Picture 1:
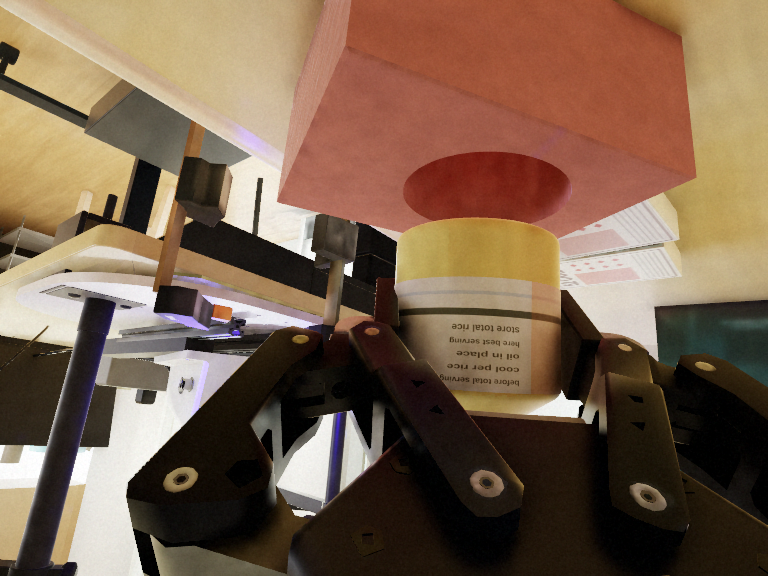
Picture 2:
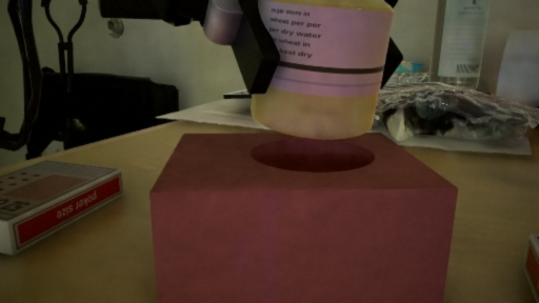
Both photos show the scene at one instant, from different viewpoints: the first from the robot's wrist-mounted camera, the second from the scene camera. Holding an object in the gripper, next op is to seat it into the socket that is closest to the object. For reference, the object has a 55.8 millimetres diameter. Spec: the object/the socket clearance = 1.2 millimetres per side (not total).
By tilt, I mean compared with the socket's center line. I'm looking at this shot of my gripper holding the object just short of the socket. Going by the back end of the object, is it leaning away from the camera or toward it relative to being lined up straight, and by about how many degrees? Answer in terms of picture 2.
Toward the camera, 5°

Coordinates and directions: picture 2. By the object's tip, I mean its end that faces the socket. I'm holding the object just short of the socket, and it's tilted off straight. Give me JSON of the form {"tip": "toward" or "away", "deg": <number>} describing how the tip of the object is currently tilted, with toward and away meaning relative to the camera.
{"tip": "away", "deg": 5}

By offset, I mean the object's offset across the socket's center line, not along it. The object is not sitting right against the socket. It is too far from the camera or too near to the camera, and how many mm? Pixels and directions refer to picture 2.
Too near to the camera, by 2.3 mm.

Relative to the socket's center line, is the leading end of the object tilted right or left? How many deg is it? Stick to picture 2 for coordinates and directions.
Left, 5 degrees
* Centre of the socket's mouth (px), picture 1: (484, 196)
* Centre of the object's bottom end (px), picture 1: (476, 238)
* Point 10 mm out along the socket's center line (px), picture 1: (483, 222)
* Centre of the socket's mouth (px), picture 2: (311, 153)
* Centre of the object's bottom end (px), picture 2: (310, 122)
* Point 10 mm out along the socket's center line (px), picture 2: (312, 132)
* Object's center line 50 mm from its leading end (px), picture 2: (324, 7)
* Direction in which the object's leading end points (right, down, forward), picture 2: [-0.09, 0.93, 0.36]
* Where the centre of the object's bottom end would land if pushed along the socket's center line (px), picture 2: (309, 154)
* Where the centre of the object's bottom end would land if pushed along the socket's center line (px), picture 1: (477, 198)

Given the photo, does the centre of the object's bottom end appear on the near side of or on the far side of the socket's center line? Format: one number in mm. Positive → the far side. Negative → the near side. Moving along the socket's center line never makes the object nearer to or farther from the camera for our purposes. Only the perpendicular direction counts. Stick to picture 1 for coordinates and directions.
0.9

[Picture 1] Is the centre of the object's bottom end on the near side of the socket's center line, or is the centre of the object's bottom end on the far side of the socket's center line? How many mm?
Far side, 0.9 mm
